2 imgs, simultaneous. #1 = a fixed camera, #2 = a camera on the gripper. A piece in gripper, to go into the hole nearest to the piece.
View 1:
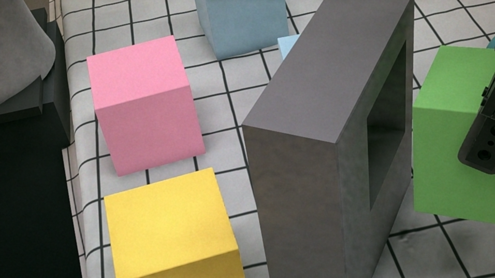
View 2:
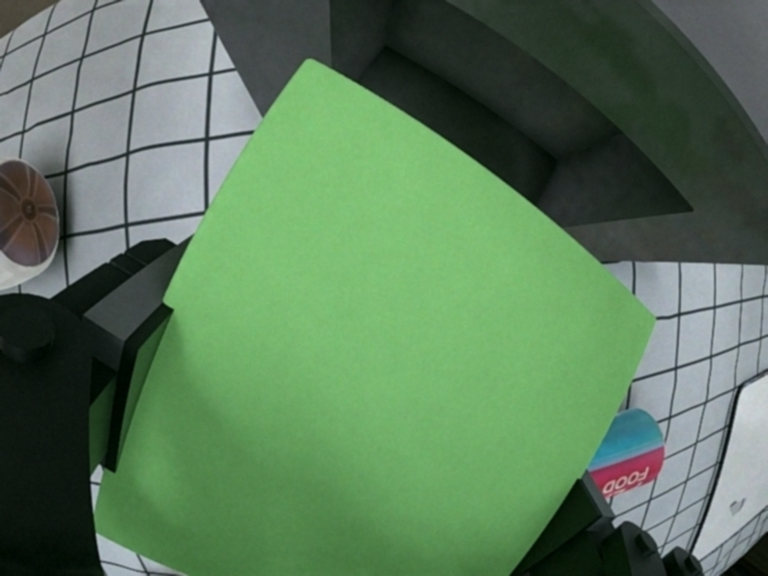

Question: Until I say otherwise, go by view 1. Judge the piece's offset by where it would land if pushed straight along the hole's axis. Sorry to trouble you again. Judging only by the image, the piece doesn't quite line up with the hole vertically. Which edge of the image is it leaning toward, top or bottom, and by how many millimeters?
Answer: Top, 3.6 mm
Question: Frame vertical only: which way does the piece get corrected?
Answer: Toward the bottom
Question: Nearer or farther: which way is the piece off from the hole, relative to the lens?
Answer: Farther
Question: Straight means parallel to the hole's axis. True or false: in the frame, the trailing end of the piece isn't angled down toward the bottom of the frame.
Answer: True
